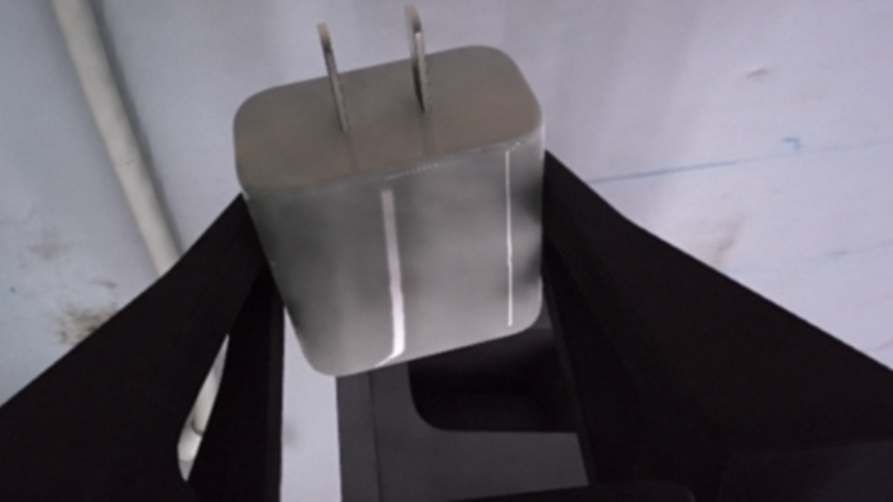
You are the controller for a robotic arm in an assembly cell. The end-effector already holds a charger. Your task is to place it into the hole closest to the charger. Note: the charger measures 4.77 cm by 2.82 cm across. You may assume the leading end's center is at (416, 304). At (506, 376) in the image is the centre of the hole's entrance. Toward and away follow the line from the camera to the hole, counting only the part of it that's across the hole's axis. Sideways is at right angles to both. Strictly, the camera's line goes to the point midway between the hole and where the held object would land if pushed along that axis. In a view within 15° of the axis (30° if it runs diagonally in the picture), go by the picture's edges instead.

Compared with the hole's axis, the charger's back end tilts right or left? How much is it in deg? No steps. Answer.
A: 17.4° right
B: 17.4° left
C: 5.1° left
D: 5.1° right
B

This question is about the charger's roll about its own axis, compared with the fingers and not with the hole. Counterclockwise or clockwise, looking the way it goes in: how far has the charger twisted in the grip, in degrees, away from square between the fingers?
counterclockwise, 8.6 degrees

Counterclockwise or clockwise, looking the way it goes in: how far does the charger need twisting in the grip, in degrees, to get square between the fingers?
clockwise, 8.6 degrees

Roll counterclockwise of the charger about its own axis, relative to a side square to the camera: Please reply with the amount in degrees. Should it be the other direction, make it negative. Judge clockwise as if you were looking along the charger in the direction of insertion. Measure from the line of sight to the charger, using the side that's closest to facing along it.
4.6

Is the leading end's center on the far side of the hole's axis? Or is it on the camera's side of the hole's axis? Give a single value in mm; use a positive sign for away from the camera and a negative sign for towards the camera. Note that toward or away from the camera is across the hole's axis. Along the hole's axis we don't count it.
-21.4

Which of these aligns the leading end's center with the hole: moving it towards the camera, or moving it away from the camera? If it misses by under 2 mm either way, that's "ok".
Away

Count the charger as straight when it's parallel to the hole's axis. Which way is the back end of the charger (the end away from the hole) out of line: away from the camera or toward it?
Toward it

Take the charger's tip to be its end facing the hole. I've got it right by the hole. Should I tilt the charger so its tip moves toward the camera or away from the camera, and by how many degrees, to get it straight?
Tip toward the camera, 9.5°

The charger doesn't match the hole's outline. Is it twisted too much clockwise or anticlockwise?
anticlockwise

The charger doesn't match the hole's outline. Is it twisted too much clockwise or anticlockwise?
anticlockwise
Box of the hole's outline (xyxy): [405, 322, 606, 433]
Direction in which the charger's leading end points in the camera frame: [0.10, 0.70, 0.71]
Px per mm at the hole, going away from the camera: 3.1
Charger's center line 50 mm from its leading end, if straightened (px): (490, 103)
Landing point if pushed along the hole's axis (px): (383, 395)
